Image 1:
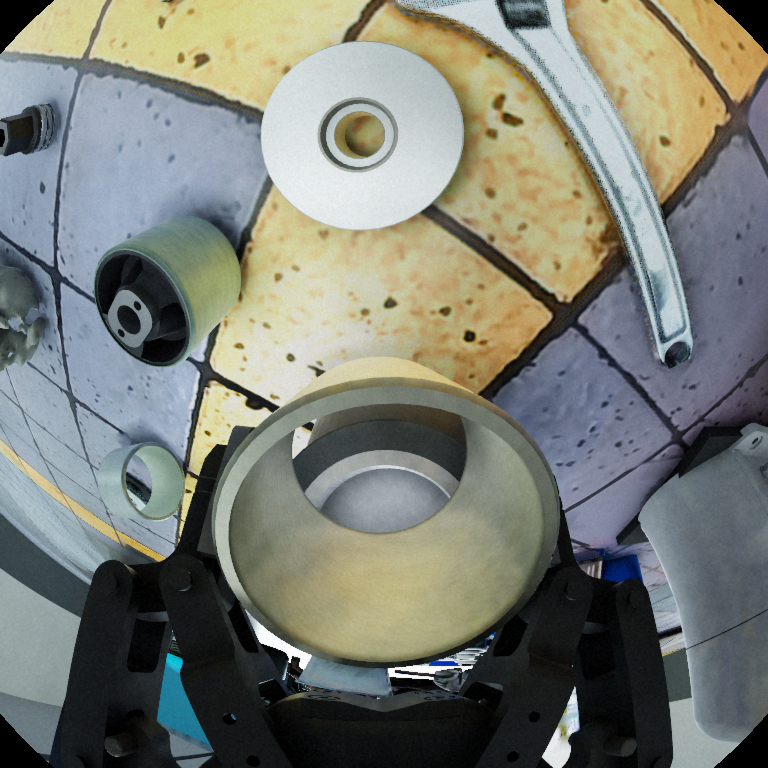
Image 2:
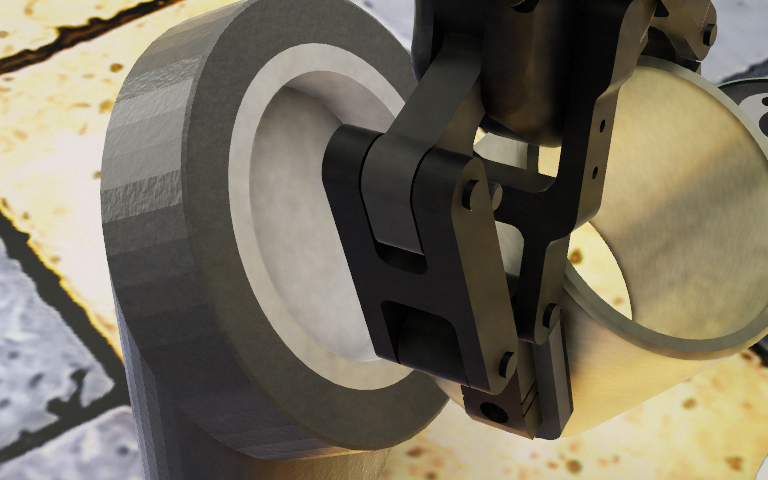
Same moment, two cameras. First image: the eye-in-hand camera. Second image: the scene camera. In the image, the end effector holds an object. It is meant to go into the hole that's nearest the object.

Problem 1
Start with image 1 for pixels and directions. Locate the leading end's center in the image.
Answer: (379, 457)

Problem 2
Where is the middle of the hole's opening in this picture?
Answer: (384, 546)

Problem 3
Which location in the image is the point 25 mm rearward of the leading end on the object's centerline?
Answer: (382, 487)

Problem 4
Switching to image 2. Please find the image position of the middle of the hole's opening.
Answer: (349, 214)

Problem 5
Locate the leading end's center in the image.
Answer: (522, 297)

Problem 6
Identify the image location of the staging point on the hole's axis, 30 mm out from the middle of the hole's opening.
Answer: (452, 190)

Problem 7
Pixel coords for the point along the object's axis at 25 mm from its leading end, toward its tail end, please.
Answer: (577, 260)

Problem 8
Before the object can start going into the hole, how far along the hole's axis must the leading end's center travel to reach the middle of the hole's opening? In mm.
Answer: 28.7 mm

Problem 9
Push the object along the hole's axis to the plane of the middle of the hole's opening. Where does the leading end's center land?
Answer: (424, 316)

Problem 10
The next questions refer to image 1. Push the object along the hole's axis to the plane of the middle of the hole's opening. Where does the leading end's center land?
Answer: (387, 464)

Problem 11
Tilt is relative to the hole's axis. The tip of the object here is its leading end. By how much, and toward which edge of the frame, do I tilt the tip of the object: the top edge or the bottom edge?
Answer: 26° toward the bottom edge

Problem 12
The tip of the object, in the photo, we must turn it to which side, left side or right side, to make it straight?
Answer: right

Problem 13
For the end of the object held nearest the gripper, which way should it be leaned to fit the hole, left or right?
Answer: left

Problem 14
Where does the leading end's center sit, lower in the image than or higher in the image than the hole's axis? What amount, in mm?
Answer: 35.0 mm higher

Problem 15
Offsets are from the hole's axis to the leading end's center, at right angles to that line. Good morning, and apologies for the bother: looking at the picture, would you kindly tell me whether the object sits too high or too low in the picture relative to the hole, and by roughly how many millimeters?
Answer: Too high, by 35.0 mm

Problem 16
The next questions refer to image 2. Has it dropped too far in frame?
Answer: Yes

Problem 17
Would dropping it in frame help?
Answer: No
